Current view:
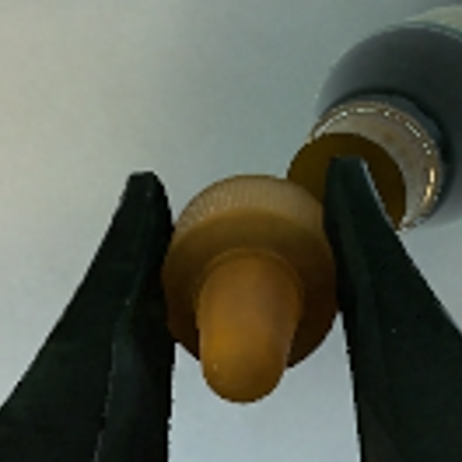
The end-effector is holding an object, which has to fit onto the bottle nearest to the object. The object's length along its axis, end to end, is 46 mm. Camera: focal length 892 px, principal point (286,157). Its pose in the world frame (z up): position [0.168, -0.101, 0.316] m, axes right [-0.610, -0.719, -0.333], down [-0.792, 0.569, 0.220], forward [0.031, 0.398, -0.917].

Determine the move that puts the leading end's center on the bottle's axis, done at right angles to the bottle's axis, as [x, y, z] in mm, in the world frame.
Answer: [-2.1, -13.2, 0.0]
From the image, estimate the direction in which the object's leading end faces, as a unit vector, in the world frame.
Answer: [0.24, 0.23, -0.94]
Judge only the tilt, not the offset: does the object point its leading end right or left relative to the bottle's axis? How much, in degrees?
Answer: 19.3° left
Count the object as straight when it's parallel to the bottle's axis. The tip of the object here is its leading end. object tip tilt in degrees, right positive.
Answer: -19.3
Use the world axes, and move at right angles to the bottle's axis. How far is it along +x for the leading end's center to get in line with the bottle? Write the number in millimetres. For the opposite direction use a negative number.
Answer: -2.1
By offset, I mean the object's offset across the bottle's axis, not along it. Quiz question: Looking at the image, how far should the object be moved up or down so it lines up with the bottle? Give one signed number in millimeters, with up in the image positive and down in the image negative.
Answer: +6.9 mm
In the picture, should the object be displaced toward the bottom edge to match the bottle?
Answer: No
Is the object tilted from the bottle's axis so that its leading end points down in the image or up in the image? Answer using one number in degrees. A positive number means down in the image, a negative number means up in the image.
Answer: -1.7
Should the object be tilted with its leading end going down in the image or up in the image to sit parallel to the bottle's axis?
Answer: down
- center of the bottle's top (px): (344,194)
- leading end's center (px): (254,253)
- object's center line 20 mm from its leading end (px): (249,298)
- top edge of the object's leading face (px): (253,172)
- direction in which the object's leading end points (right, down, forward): [0.00, -0.26, 0.97]
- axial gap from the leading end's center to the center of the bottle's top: 20.1 mm
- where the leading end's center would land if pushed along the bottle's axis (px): (290,222)
